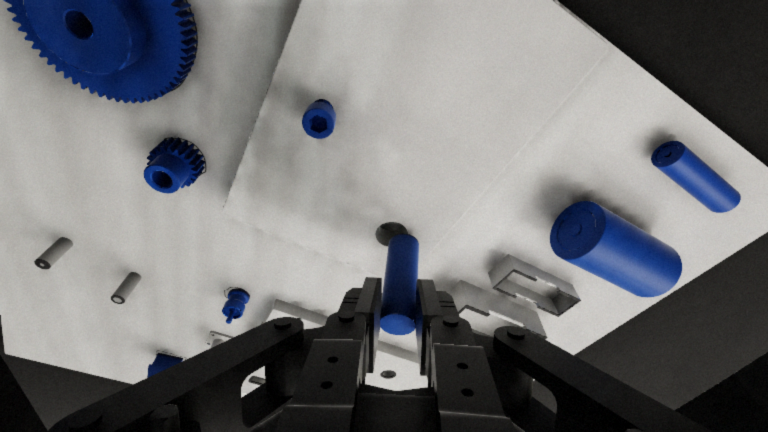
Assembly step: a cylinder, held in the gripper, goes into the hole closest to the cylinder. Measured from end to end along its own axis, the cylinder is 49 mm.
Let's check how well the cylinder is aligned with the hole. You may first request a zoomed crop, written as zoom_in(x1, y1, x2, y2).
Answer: zoom_in(340, 200, 490, 350)
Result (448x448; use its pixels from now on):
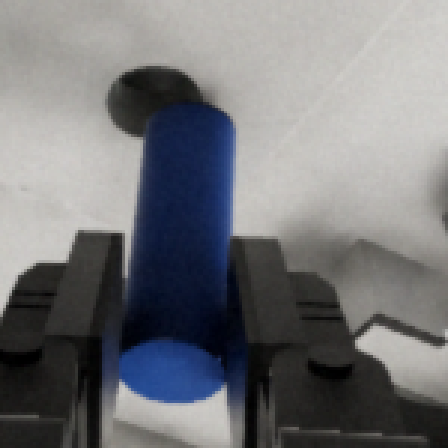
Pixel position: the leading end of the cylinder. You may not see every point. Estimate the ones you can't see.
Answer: (190, 131)
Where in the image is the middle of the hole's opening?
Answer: (154, 104)
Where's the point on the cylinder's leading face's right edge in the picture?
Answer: (236, 132)
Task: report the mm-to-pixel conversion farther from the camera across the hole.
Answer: 4.4
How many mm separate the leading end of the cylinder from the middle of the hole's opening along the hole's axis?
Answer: 2.5 mm
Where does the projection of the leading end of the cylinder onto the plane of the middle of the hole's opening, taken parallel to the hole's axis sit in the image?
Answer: (190, 121)
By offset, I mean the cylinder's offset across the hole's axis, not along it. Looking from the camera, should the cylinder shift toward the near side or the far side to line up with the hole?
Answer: Near side
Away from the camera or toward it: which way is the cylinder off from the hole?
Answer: away
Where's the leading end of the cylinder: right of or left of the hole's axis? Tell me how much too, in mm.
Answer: Right, 6.2 mm
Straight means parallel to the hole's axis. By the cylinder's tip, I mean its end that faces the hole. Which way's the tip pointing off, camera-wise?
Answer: Toward the camera.
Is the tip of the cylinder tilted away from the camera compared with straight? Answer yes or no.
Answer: no
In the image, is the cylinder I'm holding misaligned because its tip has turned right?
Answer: Yes
